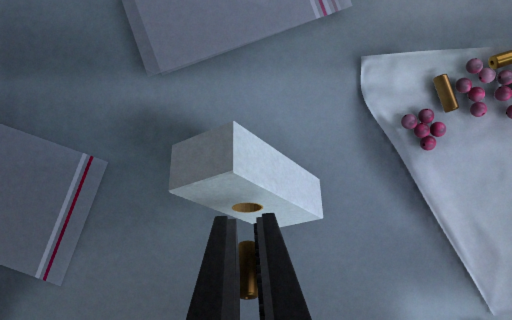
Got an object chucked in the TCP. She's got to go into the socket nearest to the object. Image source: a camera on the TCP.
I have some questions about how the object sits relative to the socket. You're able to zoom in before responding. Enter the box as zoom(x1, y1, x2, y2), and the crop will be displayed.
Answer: zoom(150, 160, 310, 320)
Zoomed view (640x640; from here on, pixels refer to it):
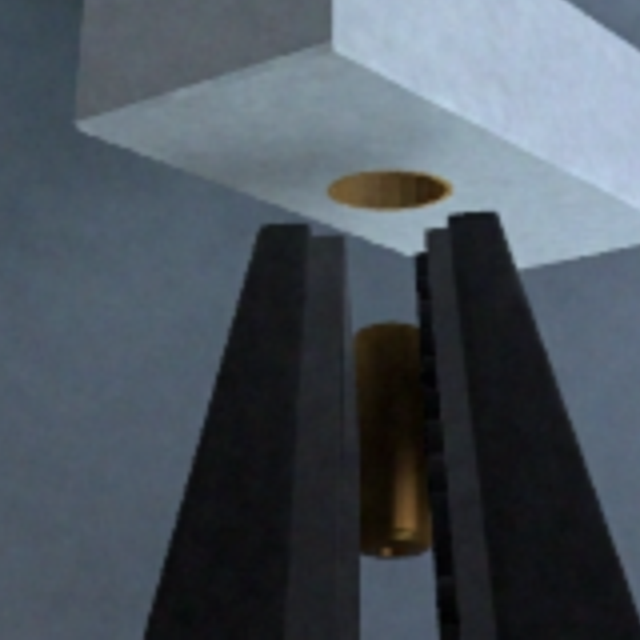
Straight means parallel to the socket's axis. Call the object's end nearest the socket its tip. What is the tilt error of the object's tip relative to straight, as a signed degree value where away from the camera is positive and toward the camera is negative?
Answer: +6°
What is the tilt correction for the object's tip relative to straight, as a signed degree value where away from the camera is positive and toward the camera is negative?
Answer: -6°
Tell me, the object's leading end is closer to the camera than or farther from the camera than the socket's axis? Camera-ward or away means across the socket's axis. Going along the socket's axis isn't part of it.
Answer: Closer
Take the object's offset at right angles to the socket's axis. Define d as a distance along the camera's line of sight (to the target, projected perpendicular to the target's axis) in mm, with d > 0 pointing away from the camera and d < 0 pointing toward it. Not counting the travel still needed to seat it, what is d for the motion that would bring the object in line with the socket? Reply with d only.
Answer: 4.1
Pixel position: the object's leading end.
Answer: (390, 332)
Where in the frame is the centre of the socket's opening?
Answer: (390, 191)
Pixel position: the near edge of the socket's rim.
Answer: (389, 172)
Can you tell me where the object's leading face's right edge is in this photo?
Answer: (430, 331)
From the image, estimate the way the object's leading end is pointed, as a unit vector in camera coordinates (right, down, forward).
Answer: [-0.02, -0.85, 0.53]
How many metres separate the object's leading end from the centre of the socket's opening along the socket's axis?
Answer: 0.0150 m
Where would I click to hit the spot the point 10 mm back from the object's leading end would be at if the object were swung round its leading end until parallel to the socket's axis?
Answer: (392, 443)
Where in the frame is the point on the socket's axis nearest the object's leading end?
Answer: (392, 342)
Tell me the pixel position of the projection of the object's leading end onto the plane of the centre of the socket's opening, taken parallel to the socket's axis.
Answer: (388, 177)
